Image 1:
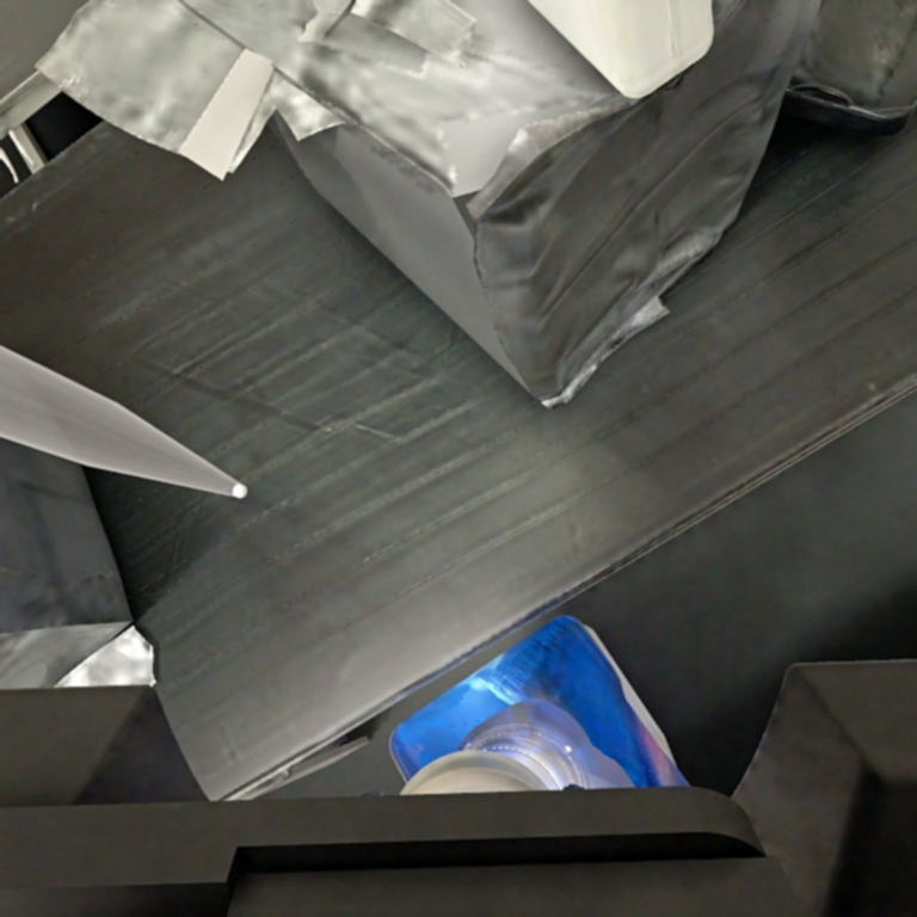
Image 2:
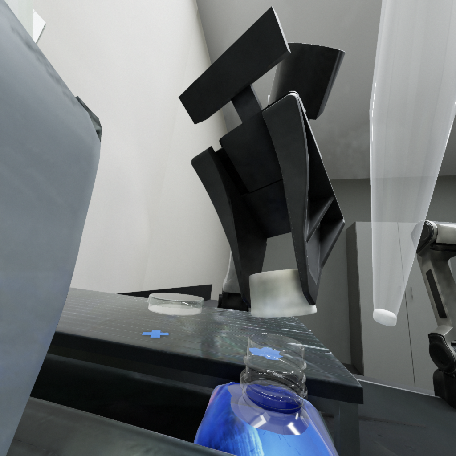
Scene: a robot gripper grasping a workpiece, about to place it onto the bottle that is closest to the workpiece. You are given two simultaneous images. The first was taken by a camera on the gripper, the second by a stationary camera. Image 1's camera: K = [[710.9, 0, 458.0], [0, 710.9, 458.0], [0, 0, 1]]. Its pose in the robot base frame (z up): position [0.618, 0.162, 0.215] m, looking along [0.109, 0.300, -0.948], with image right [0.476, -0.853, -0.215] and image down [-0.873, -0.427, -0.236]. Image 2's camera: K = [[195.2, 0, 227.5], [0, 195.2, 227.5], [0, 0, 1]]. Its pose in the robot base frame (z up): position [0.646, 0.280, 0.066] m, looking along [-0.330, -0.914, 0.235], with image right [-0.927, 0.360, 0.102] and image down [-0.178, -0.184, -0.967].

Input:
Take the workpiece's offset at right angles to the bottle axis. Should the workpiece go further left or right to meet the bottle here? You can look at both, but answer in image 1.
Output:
right
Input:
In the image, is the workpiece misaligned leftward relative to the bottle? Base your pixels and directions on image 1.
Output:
Yes
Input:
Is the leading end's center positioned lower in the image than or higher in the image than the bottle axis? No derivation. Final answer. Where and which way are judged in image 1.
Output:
Lower
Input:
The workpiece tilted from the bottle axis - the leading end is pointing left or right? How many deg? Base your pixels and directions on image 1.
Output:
Left, 12°
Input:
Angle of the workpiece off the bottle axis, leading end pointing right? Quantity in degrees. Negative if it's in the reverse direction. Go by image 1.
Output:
-12
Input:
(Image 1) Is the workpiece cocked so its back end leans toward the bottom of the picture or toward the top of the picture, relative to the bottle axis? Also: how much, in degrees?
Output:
Up, 2°
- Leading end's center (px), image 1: (476, 848)
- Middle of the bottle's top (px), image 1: (501, 816)
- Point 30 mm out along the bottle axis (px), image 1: (477, 852)
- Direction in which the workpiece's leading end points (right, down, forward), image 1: [0.01, 0.27, 0.96]
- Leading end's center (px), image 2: (283, 313)
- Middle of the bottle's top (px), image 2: (275, 340)
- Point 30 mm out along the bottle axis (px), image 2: (277, 290)
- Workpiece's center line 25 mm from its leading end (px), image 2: (276, 274)
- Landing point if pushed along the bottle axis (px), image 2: (282, 341)
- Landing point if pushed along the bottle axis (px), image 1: (488, 829)
